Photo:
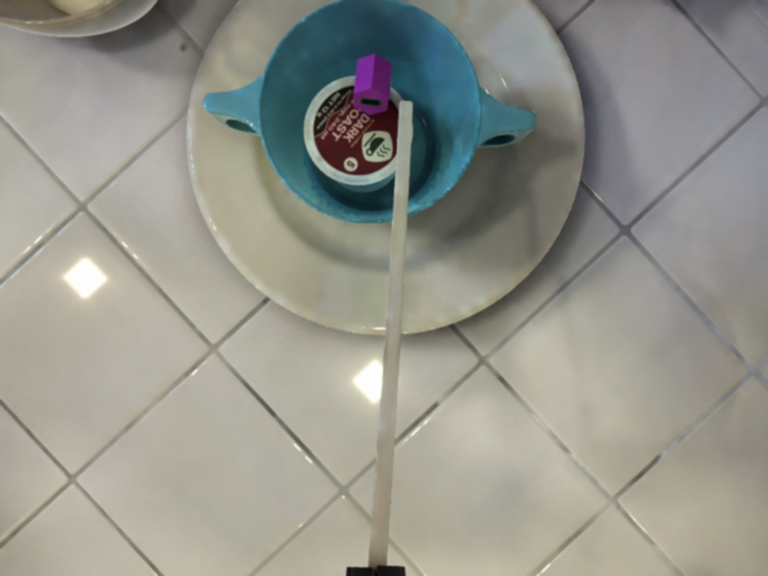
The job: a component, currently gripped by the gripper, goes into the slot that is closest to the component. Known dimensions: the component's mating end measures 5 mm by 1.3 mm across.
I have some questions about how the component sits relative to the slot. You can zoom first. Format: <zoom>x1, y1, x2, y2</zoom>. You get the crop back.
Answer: <zoom>350, 50, 490, 190</zoom>
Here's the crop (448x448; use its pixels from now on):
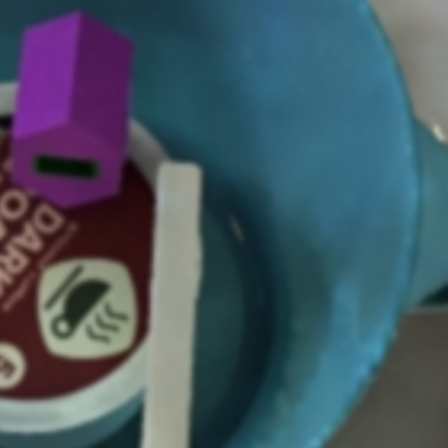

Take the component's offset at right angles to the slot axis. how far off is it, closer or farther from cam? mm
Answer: closer, 7.9 mm

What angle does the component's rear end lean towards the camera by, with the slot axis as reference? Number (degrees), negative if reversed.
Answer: -1

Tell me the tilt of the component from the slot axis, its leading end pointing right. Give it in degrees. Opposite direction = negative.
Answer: -1

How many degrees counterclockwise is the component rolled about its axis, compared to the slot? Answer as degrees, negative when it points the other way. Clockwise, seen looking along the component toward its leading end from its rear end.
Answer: 0

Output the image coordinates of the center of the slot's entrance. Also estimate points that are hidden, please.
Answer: (65, 167)

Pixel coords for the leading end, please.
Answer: (180, 166)

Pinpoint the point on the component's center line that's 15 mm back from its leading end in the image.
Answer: (172, 277)

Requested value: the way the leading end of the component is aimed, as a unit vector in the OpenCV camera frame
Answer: [0.07, -0.95, 0.32]

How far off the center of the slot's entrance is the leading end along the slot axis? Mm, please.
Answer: 4.9 mm

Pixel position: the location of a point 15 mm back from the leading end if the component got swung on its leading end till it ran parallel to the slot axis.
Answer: (171, 276)

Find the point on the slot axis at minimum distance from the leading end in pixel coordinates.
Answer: (62, 200)

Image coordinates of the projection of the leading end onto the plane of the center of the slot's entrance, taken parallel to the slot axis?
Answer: (183, 131)
